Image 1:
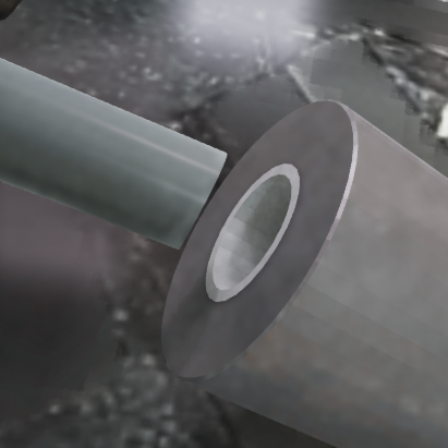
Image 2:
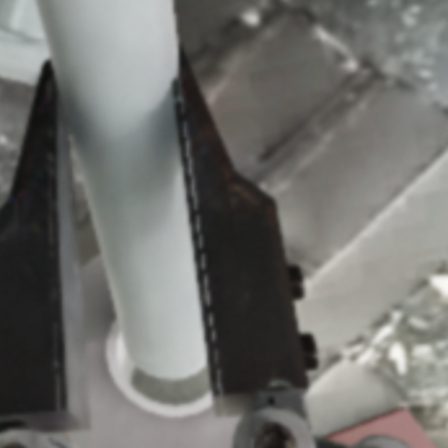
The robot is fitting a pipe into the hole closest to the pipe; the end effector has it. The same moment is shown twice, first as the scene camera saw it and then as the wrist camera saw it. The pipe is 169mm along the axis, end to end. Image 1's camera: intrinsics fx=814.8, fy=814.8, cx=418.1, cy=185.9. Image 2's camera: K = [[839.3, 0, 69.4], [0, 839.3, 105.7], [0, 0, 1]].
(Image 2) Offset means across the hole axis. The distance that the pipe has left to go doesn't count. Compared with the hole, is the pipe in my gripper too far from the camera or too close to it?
It's too close to the camera.
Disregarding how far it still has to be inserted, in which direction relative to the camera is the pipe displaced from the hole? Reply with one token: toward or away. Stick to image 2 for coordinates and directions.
toward
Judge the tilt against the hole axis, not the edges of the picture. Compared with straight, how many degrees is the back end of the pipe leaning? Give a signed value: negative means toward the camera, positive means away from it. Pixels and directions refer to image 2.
+15°
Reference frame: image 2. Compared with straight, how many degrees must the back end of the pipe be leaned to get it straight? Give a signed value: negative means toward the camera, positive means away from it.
-15°
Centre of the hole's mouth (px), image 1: (251, 230)
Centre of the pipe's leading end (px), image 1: (206, 202)
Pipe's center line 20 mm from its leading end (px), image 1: (107, 163)
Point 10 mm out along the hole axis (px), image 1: (211, 207)
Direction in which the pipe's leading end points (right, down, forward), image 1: [0.87, 0.38, 0.32]
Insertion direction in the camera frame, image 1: [0.71, 0.49, 0.51]
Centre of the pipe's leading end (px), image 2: (168, 341)
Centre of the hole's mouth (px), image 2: (170, 351)
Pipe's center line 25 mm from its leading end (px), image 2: (156, 280)
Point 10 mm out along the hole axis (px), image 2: (168, 340)
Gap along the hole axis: 11.7 mm
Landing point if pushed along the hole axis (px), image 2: (170, 355)
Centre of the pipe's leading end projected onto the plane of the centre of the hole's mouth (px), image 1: (253, 229)
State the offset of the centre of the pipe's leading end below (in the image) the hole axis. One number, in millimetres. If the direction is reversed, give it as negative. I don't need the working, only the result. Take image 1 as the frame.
-0.5
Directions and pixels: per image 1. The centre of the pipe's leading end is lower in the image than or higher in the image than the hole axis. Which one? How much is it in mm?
Higher, 0.5 mm
